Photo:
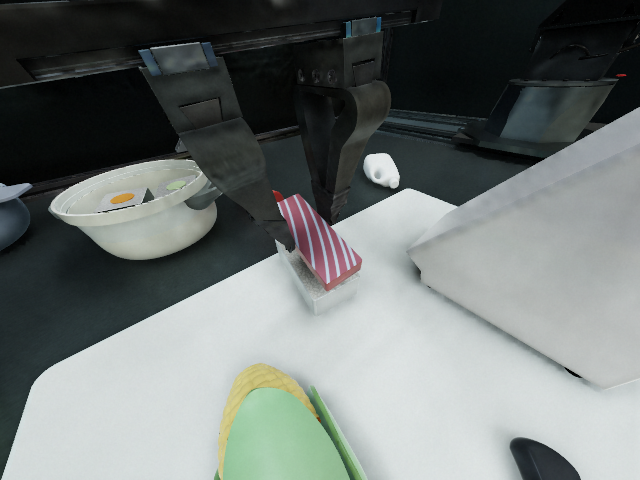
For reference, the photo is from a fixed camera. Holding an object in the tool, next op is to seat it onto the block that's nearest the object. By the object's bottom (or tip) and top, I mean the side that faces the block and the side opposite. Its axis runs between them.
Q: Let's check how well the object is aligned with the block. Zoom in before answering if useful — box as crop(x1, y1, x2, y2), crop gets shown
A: crop(210, 170, 390, 350)
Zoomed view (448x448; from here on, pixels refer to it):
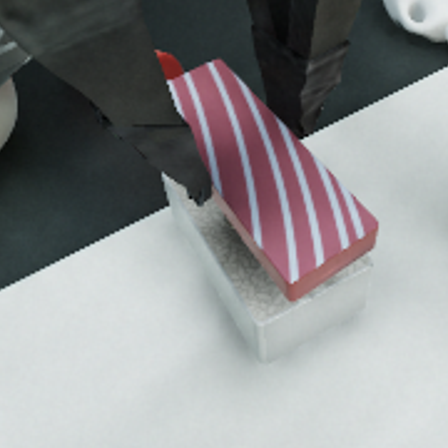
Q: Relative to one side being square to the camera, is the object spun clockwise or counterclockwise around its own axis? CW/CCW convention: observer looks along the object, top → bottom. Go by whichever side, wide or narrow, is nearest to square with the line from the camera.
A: counterclockwise
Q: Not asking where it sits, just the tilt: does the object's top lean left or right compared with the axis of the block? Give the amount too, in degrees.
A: 2.8° left
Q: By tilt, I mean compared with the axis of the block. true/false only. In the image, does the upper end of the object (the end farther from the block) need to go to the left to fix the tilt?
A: false
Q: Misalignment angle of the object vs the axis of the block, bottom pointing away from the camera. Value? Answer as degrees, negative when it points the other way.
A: 10.7
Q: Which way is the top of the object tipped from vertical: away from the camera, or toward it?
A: toward
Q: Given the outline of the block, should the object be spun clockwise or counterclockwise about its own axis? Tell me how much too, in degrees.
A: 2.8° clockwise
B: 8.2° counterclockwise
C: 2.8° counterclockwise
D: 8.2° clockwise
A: A
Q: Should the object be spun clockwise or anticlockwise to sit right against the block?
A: clockwise
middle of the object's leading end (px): [251, 174]
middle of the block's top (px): [255, 209]
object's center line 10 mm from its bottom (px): [247, 151]
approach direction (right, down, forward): [0.04, 0.75, 0.66]
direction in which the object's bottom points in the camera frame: [0.07, 0.61, 0.79]
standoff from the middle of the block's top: 13.9 mm
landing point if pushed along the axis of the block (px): [254, 209]
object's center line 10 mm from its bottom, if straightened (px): [248, 146]
